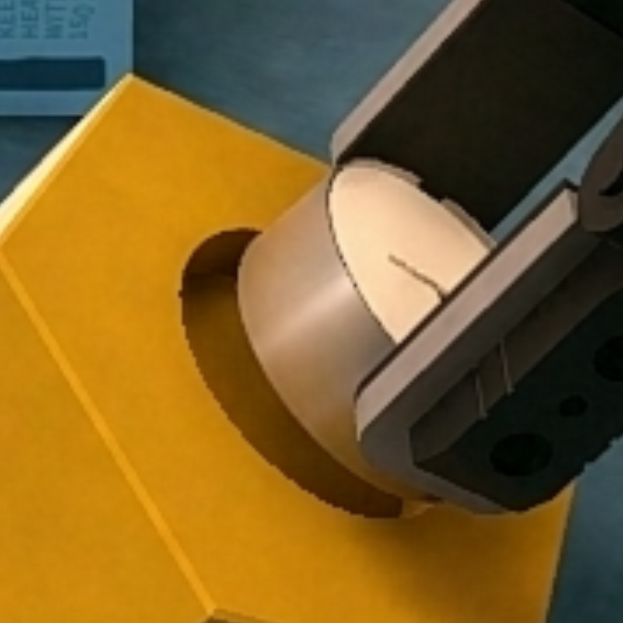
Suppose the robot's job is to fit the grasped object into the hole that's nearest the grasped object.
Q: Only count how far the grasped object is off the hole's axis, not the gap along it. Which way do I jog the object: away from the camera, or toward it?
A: toward

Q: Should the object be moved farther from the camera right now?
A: No

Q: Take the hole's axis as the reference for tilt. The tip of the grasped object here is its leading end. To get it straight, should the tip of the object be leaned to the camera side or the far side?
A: Lean it 4° to the far side.

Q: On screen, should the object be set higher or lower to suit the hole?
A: higher
